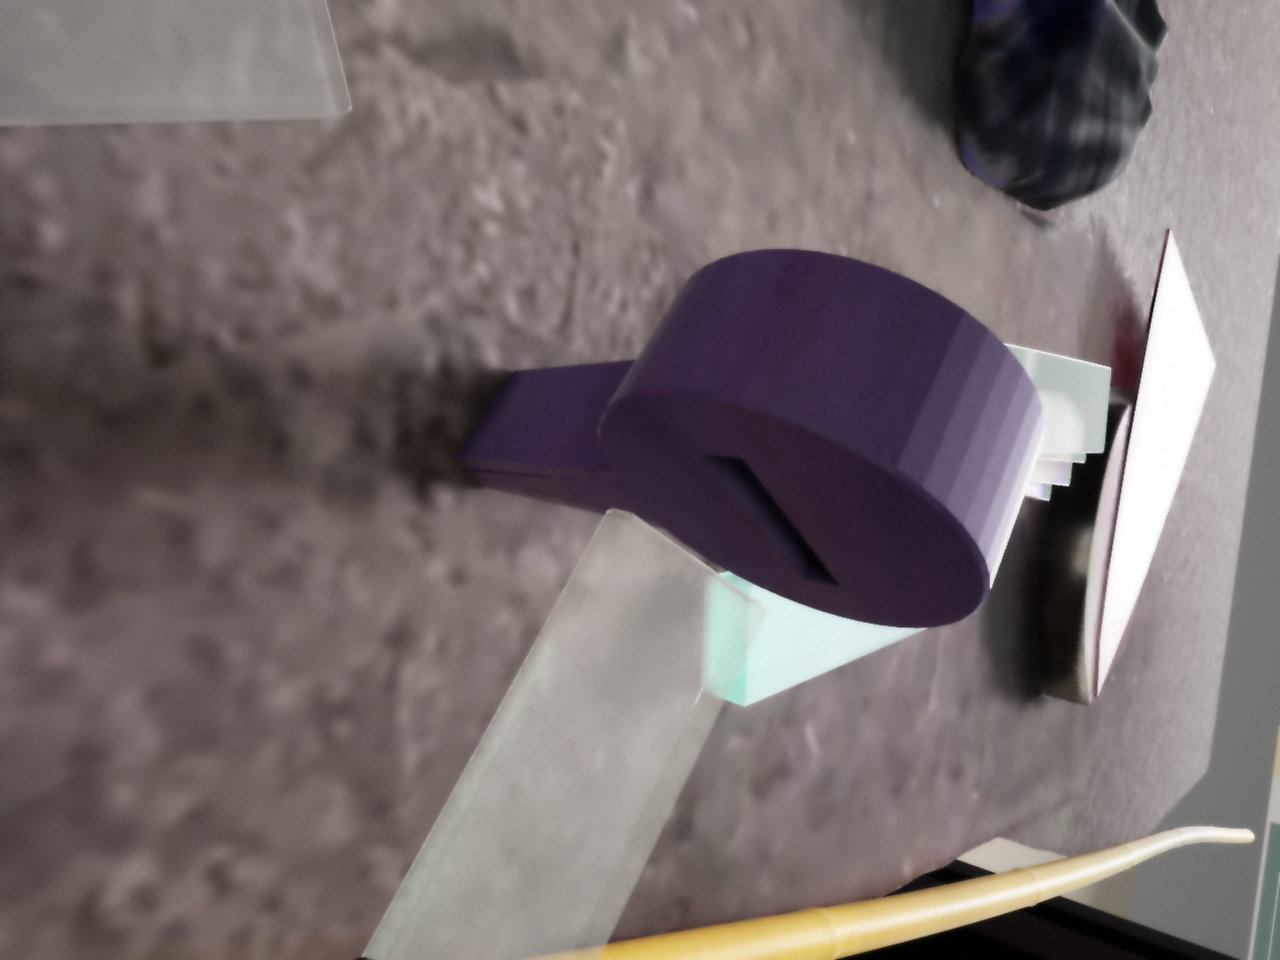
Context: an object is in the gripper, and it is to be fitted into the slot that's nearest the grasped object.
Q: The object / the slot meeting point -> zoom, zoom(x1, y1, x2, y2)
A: zoom(270, 250, 980, 960)
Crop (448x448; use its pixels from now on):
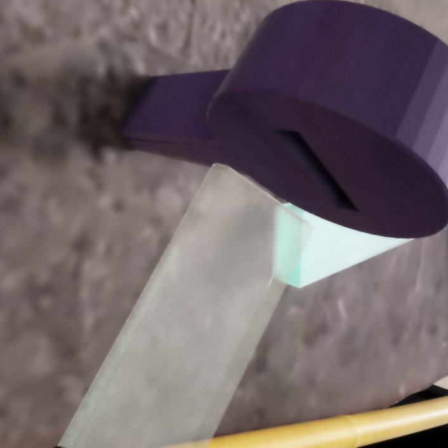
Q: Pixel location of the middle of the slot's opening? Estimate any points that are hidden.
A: (318, 173)
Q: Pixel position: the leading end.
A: (267, 195)
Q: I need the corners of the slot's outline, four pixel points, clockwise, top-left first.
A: (271, 128), (297, 131), (360, 212), (335, 207)
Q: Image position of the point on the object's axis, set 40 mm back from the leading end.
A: (171, 381)
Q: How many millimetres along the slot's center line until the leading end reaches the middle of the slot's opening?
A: 7.7 mm
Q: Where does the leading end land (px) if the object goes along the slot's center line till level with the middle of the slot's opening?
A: (283, 164)
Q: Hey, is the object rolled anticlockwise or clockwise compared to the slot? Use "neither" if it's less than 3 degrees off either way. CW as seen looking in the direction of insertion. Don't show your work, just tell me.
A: anticlockwise
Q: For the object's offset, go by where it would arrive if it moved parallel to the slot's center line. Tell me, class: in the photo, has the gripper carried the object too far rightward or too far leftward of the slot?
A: It has carried it too far leftward.
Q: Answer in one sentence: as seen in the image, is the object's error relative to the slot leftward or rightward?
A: Its error is leftward.
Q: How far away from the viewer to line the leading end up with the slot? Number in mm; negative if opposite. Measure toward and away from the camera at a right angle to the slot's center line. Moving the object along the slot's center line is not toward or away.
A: -4.5
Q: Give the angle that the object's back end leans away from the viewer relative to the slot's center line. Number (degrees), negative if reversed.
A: 8.8
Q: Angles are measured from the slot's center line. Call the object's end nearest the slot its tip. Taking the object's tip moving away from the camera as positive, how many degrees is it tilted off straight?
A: -8.8°
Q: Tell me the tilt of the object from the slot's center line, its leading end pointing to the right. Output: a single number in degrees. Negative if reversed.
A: 0.1
